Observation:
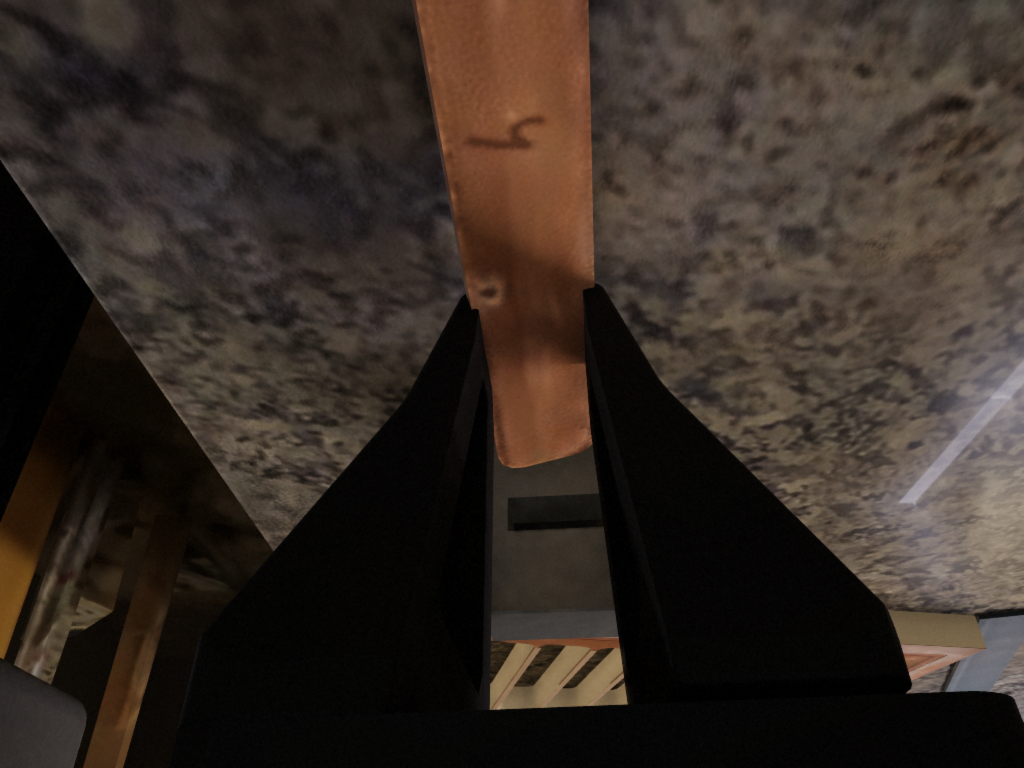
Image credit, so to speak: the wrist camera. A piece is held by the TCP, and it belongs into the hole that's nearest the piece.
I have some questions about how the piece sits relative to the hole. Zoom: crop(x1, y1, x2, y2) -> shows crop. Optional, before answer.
crop(320, 120, 840, 640)
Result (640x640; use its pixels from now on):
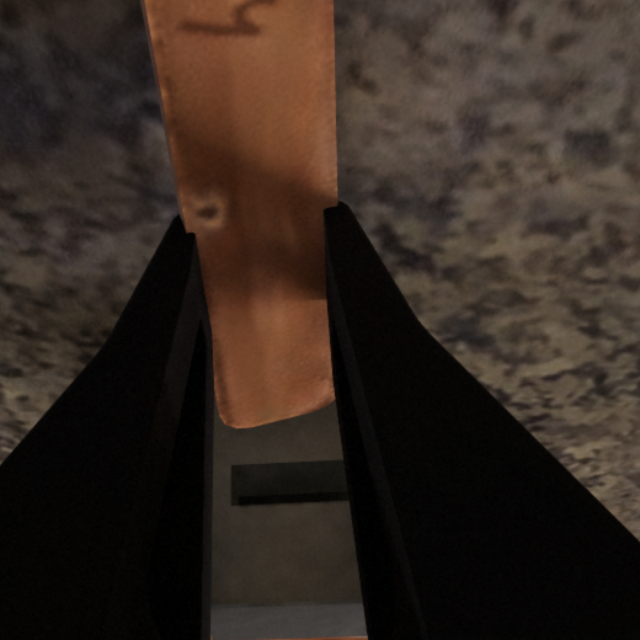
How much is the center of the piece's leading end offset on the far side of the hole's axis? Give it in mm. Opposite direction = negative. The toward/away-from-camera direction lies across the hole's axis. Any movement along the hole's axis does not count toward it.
-0.4
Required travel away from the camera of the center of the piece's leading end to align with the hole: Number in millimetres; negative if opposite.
+0.4
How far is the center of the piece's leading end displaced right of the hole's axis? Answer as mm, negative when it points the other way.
-0.4
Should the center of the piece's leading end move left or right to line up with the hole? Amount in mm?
right, 0.4 mm
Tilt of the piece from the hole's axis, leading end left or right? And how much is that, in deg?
left, 1 degree
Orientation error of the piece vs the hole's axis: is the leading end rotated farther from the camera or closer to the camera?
closer
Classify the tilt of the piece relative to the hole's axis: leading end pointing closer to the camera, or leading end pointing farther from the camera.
closer
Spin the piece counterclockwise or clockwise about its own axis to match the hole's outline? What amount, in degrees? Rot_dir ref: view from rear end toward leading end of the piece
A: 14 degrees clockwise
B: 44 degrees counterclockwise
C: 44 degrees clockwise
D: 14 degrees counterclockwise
A
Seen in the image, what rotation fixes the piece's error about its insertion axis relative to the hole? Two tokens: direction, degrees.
clockwise 14
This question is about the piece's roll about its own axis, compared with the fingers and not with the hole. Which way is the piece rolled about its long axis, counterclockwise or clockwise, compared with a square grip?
counterclockwise
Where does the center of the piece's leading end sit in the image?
(278, 405)
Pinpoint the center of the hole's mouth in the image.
(290, 482)
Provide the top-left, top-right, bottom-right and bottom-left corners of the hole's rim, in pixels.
(230, 465), (348, 459), (351, 500), (230, 506)
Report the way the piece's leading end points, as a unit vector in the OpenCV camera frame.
[0.10, 0.67, 0.73]
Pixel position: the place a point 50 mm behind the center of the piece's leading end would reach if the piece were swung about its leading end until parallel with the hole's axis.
(251, 205)
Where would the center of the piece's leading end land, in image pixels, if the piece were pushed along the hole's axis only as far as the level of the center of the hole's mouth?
(288, 484)
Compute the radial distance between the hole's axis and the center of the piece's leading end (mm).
0.6 mm
